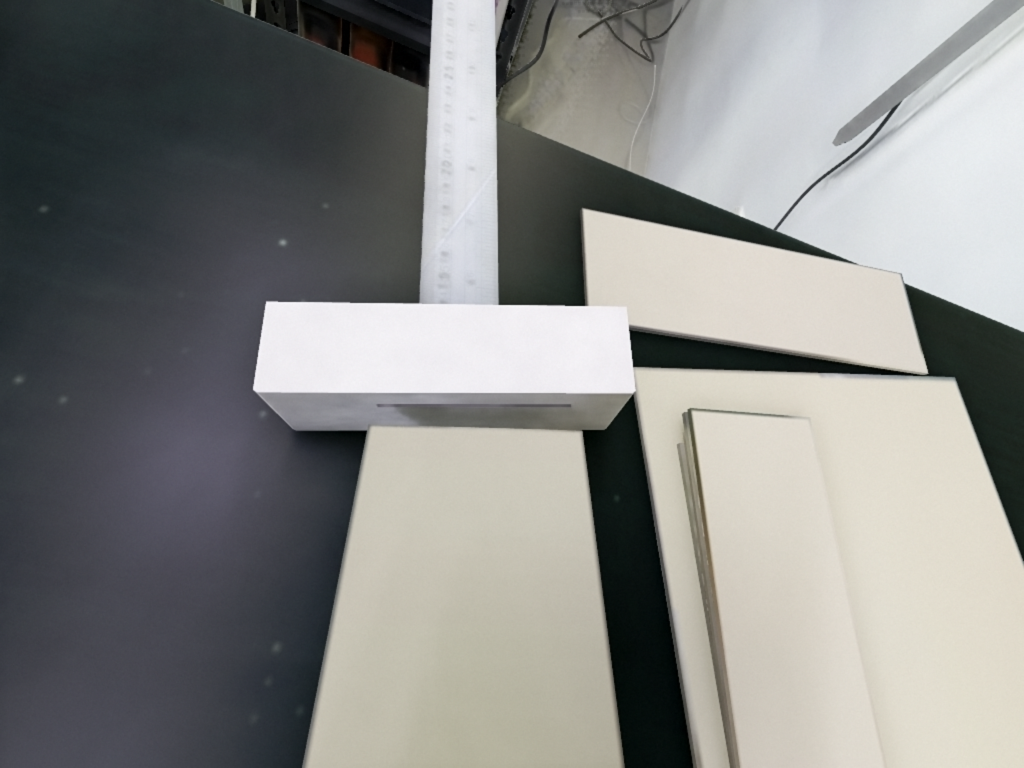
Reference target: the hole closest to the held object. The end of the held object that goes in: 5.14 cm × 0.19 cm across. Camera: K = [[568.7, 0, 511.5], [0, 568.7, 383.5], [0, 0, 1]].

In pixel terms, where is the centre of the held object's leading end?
x=476, y=429

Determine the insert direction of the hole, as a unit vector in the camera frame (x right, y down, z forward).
[-0.02, -0.93, 0.36]

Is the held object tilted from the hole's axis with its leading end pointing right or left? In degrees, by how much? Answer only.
1° right

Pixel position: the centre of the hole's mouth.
x=475, y=405

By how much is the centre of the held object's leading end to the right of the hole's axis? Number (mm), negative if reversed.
0.3

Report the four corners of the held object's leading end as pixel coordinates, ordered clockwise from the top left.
x=368, y=423, x=582, y=430, x=580, y=435, x=369, y=428

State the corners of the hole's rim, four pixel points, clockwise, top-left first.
x=376, y=403, x=572, y=404, x=571, y=407, x=377, y=407

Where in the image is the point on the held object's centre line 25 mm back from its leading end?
x=473, y=523

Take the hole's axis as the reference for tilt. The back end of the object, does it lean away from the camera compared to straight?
No

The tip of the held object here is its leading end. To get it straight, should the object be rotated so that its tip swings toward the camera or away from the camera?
Toward the camera

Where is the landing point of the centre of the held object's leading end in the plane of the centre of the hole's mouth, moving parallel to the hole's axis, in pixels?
x=476, y=390

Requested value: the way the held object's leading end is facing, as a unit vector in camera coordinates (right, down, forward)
[-0.02, -0.74, 0.67]

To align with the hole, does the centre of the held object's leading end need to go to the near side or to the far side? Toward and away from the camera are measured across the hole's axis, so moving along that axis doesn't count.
Far side

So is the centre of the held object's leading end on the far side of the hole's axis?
No
